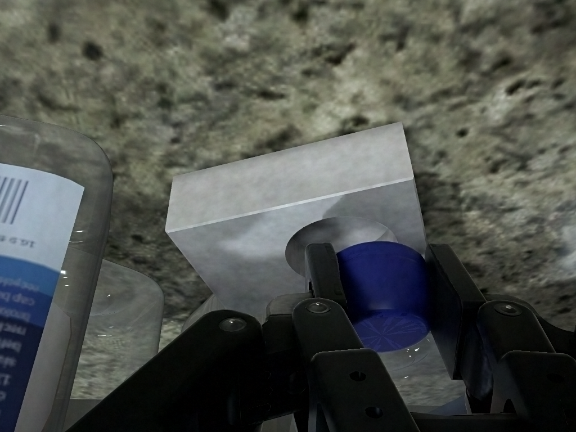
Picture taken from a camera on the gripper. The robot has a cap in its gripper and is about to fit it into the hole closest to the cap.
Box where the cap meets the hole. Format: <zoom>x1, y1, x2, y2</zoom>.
<zoom>230, 90, 540, 400</zoom>
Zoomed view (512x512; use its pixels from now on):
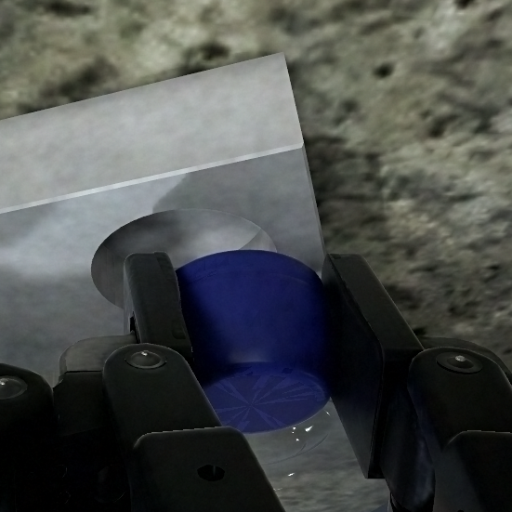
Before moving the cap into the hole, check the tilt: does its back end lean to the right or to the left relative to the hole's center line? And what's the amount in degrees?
1.2 degrees left
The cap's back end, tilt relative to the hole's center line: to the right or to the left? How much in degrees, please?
1.2 degrees left
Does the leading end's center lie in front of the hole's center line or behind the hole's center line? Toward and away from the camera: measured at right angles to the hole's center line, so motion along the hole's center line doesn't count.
In front
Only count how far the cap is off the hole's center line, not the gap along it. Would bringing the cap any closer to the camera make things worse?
Yes
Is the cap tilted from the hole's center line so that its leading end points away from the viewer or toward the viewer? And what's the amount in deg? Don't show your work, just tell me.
2.5 degrees toward
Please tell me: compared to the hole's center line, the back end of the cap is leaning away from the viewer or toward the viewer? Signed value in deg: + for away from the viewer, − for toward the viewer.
2.5
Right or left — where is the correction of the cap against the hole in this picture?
Left
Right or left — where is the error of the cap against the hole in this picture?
Right
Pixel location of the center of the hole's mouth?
[183, 268]
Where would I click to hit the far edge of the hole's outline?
[191, 318]
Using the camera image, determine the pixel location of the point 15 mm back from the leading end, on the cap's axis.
[246, 366]
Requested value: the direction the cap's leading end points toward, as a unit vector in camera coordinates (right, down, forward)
[0.00, -0.80, 0.61]
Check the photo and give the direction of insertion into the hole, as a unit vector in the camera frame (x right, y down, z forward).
[-0.02, -0.77, 0.64]
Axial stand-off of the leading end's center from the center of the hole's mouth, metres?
0.011 m
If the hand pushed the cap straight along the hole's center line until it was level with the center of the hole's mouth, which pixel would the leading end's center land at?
[231, 244]
